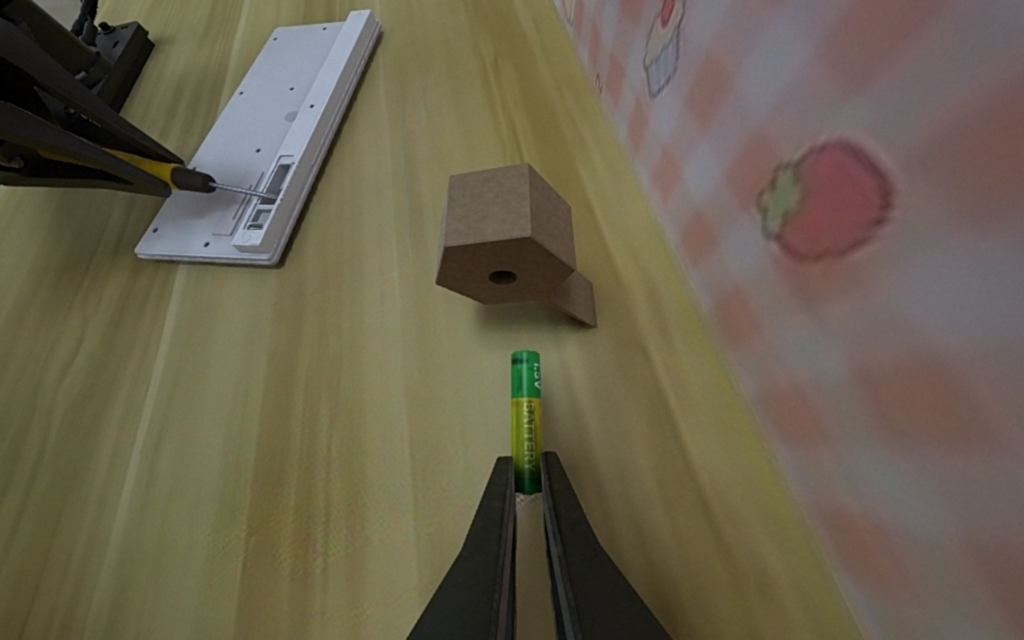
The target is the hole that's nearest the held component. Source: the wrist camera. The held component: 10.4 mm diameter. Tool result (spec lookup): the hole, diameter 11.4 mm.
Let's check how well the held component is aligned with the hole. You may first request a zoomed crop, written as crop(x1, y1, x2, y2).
crop(420, 210, 670, 460)
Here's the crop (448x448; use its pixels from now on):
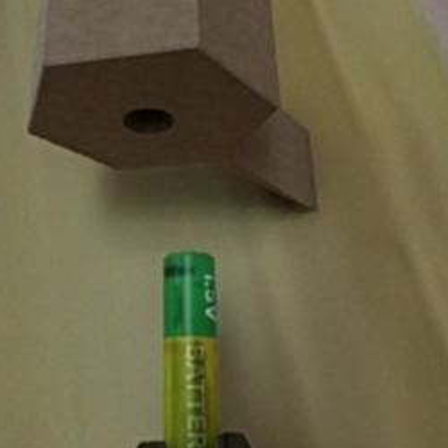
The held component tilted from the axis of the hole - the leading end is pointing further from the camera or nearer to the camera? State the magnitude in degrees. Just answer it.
0.6° nearer
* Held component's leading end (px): (188, 256)
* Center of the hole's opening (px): (148, 121)
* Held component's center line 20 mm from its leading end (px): (190, 361)
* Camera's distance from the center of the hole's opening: 11.8 cm
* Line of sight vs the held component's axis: 76.2°
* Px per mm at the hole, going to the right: 4.6
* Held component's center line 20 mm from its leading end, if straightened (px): (191, 361)
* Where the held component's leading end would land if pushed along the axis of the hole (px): (185, 124)
